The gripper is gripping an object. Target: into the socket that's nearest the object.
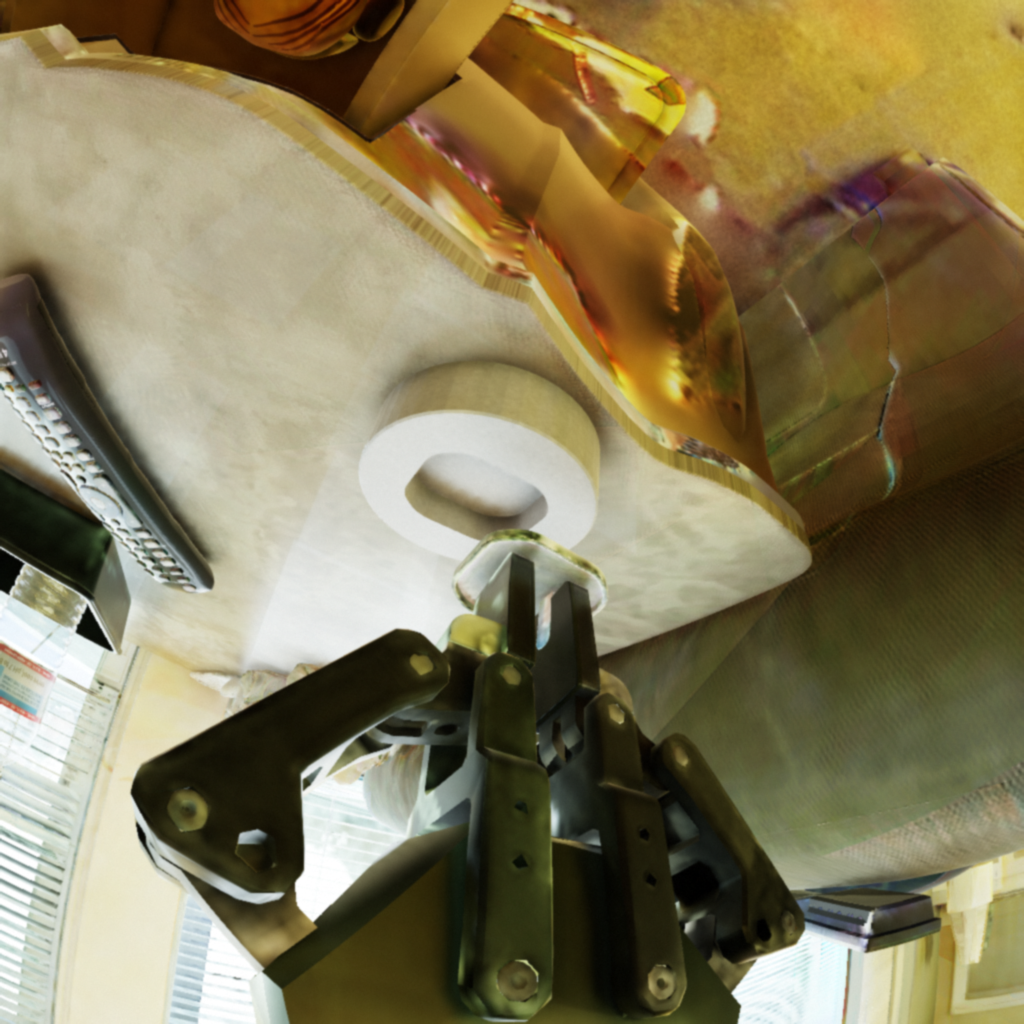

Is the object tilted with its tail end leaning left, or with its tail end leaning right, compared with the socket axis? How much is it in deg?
0°
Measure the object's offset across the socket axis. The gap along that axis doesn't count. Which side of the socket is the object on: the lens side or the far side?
the lens side
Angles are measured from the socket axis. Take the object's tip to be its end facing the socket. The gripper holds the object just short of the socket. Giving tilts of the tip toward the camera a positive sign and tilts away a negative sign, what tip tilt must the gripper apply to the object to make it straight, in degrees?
+14°
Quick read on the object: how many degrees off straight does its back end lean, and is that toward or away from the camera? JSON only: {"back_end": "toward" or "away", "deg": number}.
{"back_end": "toward", "deg": 14}
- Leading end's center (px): (530, 584)
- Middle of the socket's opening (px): (475, 502)
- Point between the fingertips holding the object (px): (530, 593)
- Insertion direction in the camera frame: [0.13, -0.79, 0.59]
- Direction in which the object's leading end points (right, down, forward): [0.10, -0.63, 0.77]
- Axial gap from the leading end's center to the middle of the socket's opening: 28.5 mm
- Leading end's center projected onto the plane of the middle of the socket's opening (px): (540, 504)
